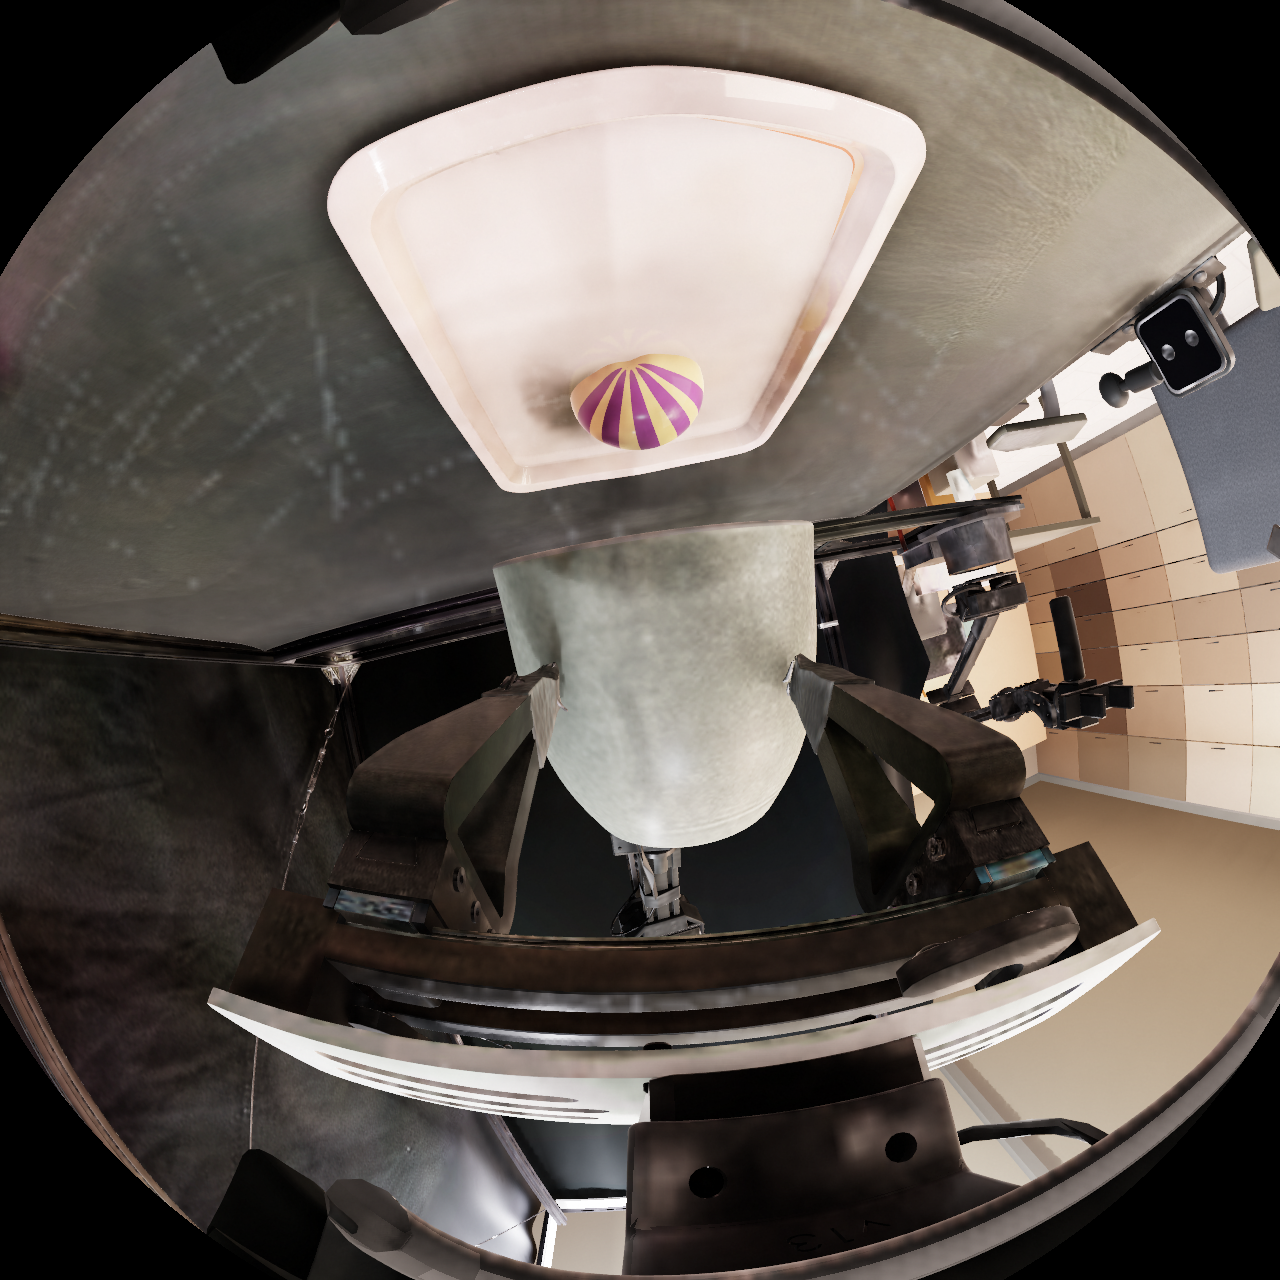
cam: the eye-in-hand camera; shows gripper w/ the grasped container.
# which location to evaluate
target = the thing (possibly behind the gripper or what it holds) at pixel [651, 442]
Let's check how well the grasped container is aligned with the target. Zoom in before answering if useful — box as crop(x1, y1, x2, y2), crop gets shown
crop(400, 320, 930, 850)
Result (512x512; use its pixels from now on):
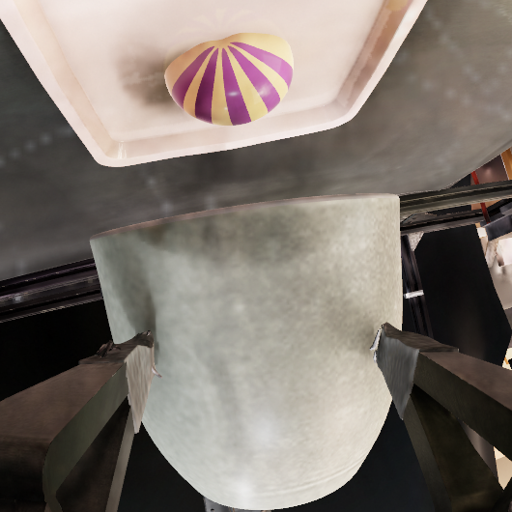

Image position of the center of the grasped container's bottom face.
(245, 212)

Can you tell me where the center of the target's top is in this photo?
(242, 118)

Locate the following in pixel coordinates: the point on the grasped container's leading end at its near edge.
(233, 203)

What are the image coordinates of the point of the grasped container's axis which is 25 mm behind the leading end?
(253, 273)

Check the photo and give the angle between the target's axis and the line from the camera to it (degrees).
64°

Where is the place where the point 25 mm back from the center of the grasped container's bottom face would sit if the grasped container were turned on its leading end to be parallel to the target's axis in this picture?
(258, 272)

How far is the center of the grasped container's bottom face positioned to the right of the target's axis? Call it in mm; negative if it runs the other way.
-8.1

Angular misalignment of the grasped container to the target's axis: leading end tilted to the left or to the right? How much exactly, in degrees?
Right, 6°

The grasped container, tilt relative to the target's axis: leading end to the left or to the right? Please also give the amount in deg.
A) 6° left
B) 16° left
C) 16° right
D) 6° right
D

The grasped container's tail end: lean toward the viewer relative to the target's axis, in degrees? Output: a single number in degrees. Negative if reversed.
-12

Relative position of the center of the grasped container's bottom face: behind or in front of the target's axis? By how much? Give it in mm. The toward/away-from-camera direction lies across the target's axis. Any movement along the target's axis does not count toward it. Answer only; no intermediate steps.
Behind, 2.4 mm

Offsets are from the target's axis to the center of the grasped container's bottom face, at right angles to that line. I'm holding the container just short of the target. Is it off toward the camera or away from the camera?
It's off away from the camera.
